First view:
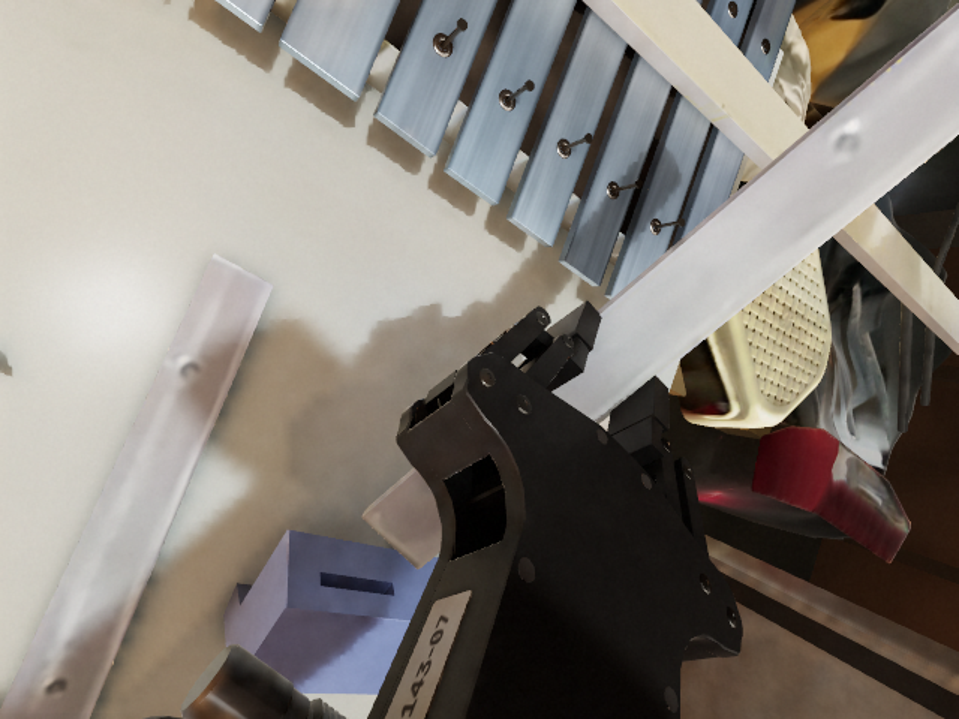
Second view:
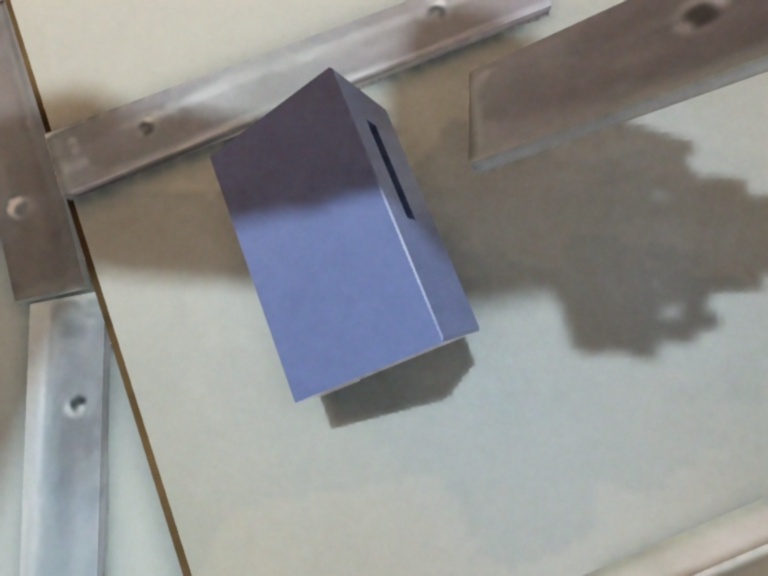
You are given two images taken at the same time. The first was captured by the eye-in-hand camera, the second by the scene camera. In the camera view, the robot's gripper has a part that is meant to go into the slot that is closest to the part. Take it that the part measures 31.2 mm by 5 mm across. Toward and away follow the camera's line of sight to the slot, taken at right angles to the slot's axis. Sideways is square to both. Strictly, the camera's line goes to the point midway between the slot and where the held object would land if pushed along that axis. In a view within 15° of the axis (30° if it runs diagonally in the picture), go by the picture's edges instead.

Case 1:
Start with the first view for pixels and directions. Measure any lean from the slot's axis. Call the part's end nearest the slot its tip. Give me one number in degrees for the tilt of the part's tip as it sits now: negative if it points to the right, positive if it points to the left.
+13°
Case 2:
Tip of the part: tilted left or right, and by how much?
Left by 13°
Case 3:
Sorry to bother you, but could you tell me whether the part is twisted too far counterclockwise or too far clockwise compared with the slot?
Clockwise
